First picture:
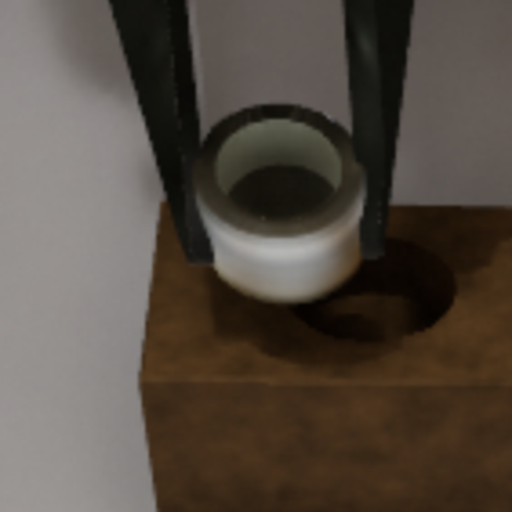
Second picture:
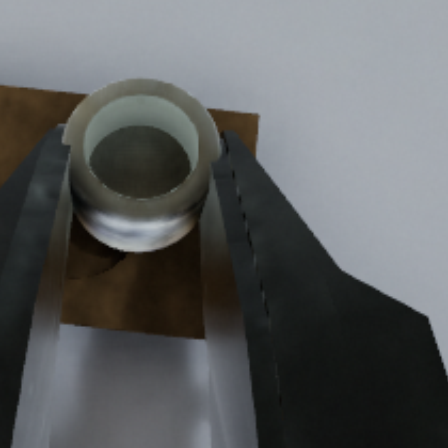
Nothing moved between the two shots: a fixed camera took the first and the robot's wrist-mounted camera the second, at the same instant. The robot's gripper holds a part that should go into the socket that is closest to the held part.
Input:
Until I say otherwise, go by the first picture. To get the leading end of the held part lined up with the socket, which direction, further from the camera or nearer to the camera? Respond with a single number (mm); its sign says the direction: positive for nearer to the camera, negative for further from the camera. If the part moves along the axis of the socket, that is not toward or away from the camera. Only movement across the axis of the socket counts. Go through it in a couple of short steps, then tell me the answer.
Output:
Leading end at (287, 247), socket at (370, 287)
Gap along the axis ≈ 6.2 mm
Pushed straight in, it lands at (292, 301)
Its miss has a component of 11.2 px nearer to the camera
Scale that way ≈ 6.69 px/mm
Offset = 11.2 / 6.69 = 1.7 mm
=> -1.7

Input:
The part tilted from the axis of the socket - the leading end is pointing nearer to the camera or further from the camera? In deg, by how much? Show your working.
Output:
If it were straight, the part would be seen about 53° from end-on
It's seen about 36° from end-on
Its back end leans 53 - 36 = 17° nearer to the camera, so its leading end points further from the camera
=> further, 17 degrees
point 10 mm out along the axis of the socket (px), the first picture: (364, 200)
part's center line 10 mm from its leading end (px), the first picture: (280, 180)
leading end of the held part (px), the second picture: (138, 191)
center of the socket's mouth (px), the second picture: (74, 208)
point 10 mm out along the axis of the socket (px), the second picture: (67, 202)
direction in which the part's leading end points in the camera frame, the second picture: [-0.03, 0.44, 0.90]
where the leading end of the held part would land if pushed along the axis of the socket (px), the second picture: (137, 196)
